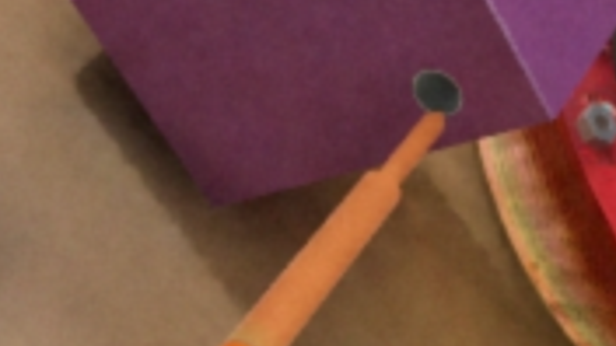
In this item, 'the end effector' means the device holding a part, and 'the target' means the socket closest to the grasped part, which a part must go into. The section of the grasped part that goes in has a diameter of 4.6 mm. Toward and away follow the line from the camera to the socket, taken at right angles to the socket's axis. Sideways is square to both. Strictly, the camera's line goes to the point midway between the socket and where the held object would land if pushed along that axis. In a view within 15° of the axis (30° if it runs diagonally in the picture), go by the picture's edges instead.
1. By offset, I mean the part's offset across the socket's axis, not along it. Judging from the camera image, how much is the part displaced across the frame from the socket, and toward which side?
2 mm toward the right
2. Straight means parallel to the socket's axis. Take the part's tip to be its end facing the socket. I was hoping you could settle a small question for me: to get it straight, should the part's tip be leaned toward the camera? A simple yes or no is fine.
Yes
